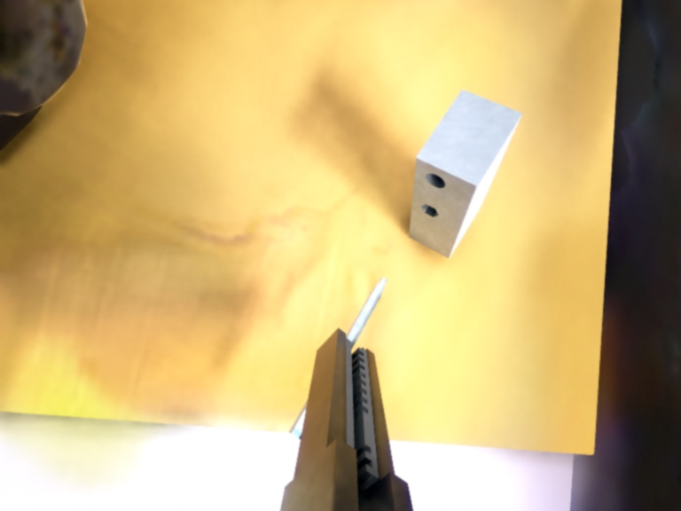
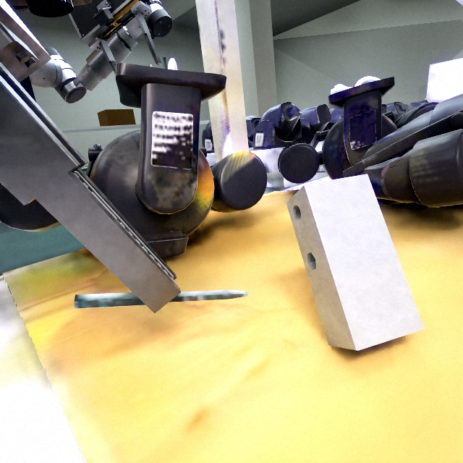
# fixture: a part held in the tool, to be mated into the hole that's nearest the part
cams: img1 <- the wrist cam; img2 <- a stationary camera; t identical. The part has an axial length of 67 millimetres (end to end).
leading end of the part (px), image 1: [384, 279]
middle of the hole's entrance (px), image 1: [429, 210]
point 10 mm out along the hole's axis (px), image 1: [417, 230]
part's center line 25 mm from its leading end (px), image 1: [355, 331]
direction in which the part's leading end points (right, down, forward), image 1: [0.49, -0.77, 0.41]
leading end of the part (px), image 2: [247, 293]
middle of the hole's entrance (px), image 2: [311, 261]
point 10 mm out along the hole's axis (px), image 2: [291, 265]
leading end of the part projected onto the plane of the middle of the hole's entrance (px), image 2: [314, 277]
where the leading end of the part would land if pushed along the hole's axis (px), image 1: [424, 216]

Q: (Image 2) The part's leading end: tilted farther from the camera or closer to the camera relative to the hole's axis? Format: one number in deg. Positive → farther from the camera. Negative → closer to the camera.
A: 5

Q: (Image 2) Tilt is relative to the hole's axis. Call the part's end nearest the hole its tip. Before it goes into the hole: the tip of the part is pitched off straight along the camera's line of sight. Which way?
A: Away from the lens

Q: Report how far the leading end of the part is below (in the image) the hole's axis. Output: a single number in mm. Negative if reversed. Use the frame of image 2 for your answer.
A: 7

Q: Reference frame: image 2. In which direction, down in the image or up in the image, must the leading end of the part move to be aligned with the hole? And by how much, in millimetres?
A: 7 mm up

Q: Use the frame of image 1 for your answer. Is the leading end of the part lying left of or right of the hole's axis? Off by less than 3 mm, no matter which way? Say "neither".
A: neither

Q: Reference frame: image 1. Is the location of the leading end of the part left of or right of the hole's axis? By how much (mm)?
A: 1 mm left
